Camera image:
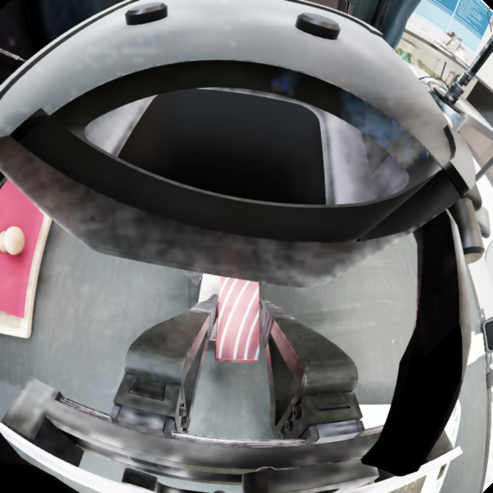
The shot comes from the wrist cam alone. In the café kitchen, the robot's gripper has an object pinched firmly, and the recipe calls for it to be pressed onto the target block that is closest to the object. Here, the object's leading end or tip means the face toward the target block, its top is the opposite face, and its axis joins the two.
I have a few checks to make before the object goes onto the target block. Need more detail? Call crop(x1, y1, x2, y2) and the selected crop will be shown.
crop(150, 230, 340, 420)
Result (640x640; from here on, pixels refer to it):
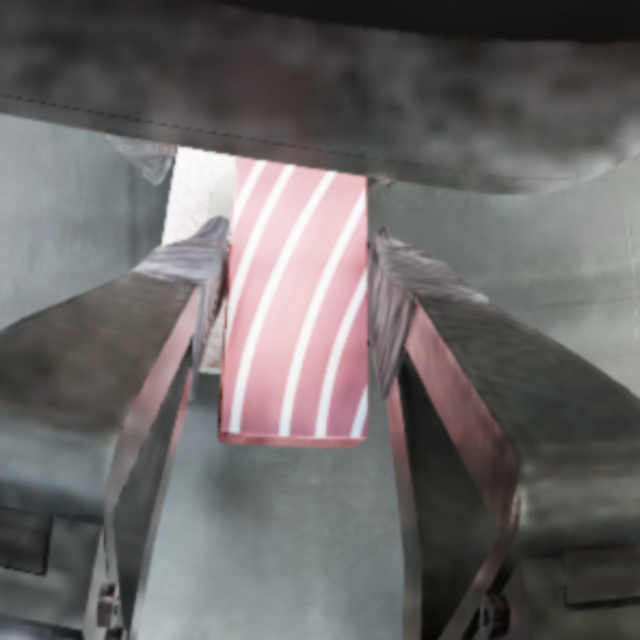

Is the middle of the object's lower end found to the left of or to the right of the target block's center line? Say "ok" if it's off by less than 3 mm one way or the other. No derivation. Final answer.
right

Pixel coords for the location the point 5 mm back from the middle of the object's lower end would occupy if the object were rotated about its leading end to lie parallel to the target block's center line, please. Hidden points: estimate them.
(295, 247)

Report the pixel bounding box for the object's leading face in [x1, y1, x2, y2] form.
[216, 87, 360, 450]

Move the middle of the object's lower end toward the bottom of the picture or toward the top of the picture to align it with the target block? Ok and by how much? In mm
12 mm up

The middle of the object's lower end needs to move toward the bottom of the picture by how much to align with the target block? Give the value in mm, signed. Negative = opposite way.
-12

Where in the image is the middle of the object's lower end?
(294, 252)

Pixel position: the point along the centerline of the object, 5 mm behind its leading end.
(297, 242)

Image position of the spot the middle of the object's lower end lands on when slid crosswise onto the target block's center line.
(253, 190)

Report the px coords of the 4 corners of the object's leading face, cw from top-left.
(241, 87), (355, 99), (360, 450), (216, 443)

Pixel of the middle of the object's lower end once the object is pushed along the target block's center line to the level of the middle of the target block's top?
(290, 266)

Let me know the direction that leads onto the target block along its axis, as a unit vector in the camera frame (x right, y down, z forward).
[-0.10, 0.44, 0.89]

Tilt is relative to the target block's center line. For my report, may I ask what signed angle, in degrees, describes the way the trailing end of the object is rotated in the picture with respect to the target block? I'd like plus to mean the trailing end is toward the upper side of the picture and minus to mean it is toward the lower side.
+12.1°

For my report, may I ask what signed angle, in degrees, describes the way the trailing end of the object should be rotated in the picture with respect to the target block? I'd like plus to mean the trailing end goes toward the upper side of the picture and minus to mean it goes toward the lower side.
-12.1°

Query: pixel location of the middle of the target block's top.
(252, 208)

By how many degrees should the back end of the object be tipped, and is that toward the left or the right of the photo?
3.9°, toward the left.

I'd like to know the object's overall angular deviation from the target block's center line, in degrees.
12.7
